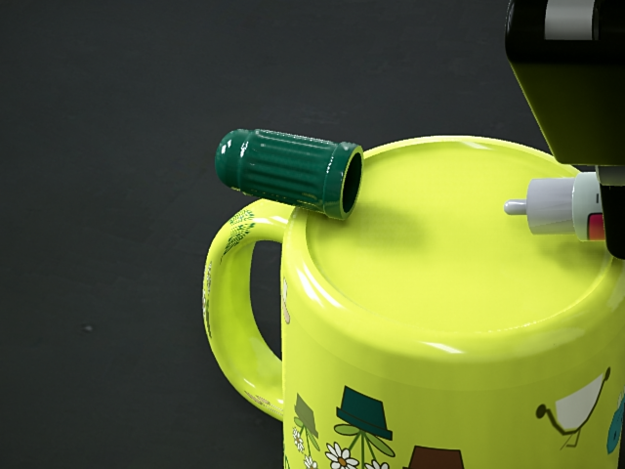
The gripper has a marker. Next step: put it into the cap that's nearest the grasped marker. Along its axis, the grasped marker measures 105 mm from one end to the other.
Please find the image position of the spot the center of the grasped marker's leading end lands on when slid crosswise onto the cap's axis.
(499, 213)
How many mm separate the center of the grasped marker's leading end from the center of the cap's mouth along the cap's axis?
36.6 mm
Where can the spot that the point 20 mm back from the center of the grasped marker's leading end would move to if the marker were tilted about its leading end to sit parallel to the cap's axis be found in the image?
(585, 224)
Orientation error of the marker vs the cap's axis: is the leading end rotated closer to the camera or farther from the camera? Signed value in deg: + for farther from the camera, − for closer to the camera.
6
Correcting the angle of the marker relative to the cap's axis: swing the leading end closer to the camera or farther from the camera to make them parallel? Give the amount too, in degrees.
closer, 6°
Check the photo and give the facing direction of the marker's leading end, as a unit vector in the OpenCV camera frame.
[-0.93, 0.02, 0.36]
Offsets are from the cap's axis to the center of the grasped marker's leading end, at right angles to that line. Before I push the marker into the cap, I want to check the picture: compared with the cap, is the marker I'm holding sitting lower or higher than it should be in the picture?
higher
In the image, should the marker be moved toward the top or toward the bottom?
Bottom
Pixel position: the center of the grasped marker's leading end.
(503, 207)
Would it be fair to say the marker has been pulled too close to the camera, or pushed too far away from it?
pushed
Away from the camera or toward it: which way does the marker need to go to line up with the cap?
toward
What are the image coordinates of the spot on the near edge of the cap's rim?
(344, 181)
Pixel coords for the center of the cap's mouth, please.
(352, 182)
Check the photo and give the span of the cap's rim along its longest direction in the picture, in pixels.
61 px
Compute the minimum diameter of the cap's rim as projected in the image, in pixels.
15 px
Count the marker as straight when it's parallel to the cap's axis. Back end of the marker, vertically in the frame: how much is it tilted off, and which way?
13°, up
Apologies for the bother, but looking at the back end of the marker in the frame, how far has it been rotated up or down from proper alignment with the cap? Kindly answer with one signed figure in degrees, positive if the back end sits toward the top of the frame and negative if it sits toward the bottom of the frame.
+13°
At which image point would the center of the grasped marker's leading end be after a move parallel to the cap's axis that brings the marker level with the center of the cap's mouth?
(357, 177)
